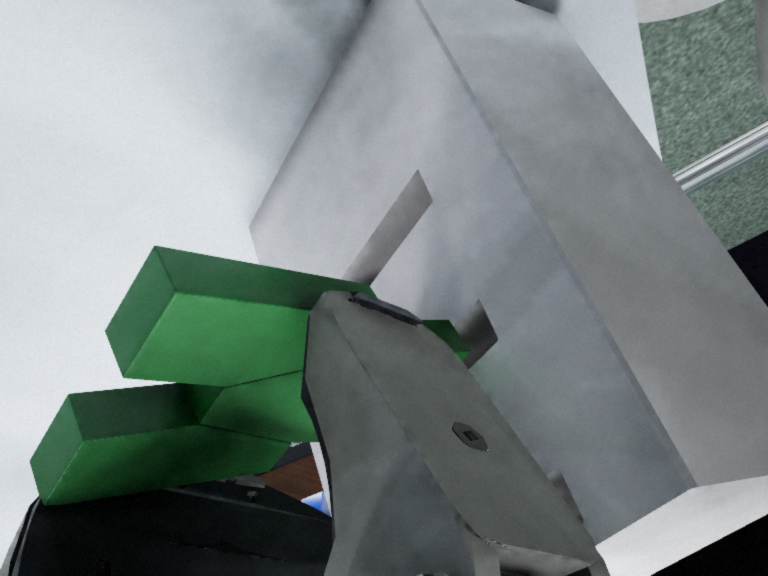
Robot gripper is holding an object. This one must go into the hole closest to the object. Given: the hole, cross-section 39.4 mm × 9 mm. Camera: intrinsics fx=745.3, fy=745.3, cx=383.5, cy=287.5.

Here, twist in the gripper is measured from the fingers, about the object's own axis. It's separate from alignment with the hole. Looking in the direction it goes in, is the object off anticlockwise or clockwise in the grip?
anticlockwise
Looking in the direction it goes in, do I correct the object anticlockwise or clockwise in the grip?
clockwise
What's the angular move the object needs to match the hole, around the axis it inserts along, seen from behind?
8 degrees clockwise
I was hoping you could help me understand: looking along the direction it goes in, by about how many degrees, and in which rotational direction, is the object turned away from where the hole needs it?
8° counterclockwise
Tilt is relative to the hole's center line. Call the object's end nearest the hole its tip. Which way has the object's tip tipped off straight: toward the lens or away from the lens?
Away from the lens, by 13°.
